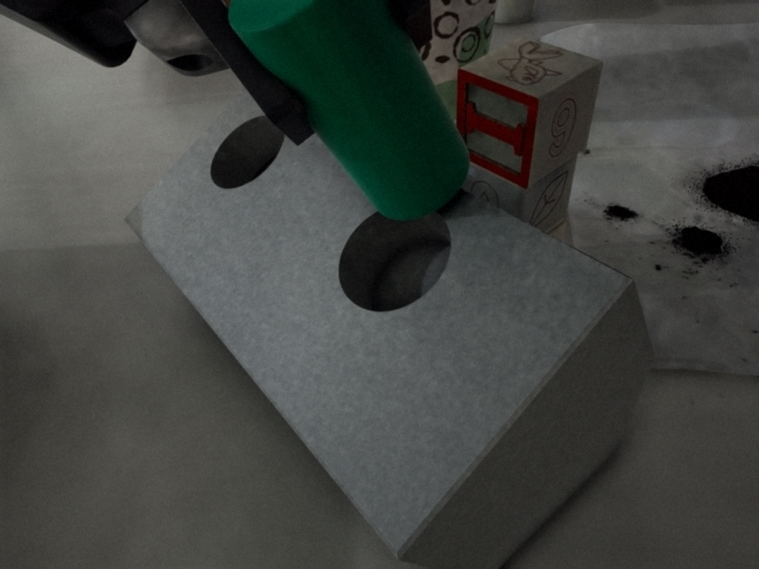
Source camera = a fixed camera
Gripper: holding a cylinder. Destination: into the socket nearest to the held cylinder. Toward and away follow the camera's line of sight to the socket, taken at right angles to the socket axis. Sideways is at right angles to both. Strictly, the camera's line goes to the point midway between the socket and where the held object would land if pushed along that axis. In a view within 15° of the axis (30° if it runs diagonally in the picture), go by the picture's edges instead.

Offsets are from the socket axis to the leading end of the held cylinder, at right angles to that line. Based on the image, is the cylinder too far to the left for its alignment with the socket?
No
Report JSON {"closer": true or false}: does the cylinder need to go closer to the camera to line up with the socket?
{"closer": true}
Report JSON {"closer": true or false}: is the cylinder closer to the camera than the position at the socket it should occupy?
{"closer": false}
